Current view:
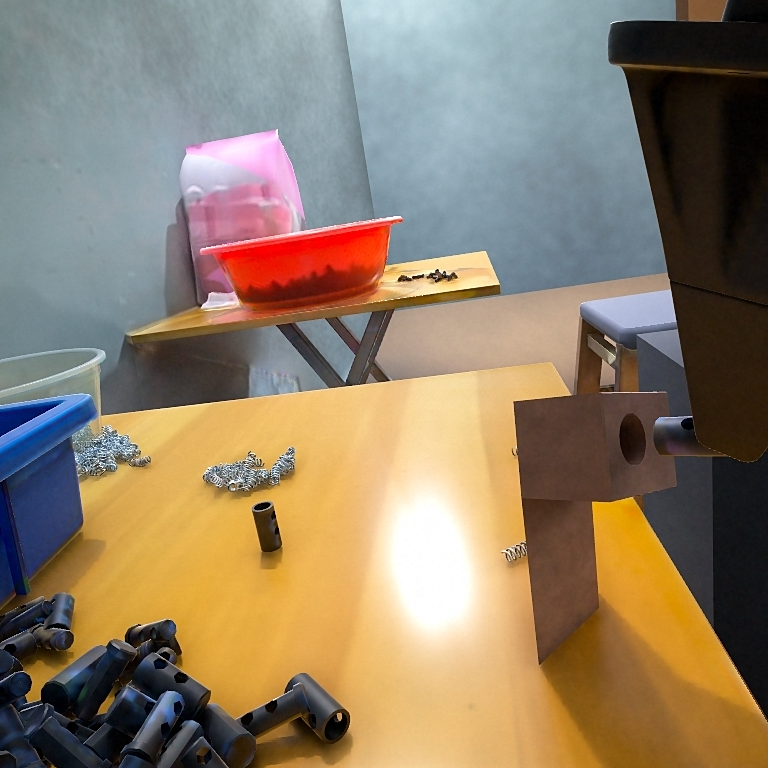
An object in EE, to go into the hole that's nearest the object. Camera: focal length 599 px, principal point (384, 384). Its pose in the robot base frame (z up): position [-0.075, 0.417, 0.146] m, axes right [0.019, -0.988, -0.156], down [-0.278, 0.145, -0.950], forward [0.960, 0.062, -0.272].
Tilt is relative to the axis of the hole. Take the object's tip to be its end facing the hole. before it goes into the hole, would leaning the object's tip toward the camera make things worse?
yes
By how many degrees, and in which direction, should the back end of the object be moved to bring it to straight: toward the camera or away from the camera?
5°, toward the camera
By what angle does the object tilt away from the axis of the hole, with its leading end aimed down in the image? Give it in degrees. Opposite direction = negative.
-1
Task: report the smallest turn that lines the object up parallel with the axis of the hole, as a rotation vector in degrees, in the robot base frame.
[-3, 1, -4]
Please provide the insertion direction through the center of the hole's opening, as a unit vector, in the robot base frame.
[0.69, 0.70, -0.21]
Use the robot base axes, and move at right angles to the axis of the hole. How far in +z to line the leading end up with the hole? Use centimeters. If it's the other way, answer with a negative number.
0.05
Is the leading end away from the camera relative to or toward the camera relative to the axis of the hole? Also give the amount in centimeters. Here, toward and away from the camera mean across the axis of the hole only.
away, 0.25 cm
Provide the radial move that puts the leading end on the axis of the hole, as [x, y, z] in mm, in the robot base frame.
[-1.7, 1.9, 0.5]
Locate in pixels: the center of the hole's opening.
(632, 439)
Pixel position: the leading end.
(659, 436)
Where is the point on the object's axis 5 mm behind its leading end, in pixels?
(683, 436)
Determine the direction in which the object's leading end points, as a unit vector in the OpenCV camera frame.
[-0.70, 0.08, 0.71]
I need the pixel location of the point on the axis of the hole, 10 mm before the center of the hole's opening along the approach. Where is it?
(678, 437)
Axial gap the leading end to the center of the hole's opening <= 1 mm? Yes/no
no
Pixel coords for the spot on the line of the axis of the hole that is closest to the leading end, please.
(654, 438)
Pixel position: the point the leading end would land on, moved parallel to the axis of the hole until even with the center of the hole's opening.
(638, 437)
